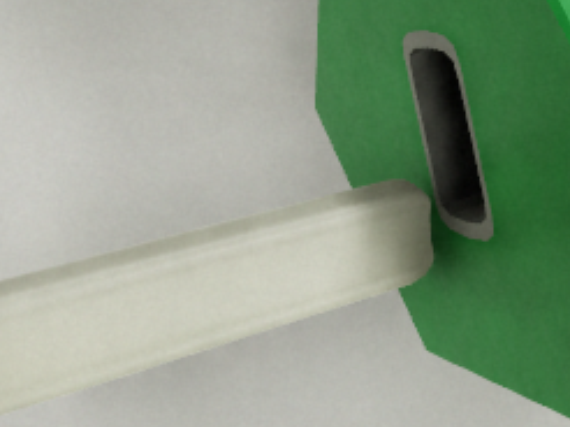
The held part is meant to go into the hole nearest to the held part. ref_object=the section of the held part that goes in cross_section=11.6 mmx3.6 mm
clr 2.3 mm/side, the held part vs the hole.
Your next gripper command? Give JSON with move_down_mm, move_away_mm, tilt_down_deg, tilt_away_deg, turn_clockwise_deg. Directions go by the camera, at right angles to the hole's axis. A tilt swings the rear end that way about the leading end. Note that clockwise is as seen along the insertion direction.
{"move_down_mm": -7.2, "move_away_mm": -9.0, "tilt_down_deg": 2, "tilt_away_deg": 0, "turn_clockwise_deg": -16}

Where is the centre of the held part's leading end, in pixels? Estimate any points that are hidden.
(426, 225)

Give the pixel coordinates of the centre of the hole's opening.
(447, 135)

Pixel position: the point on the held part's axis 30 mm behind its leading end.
(128, 311)

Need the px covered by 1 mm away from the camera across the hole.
5.2

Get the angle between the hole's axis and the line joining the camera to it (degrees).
64°

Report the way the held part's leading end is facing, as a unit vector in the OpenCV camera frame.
[0.95, -0.25, 0.20]

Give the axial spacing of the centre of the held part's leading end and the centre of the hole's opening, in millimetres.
1 mm

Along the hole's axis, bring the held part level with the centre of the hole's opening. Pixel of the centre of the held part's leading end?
(431, 223)
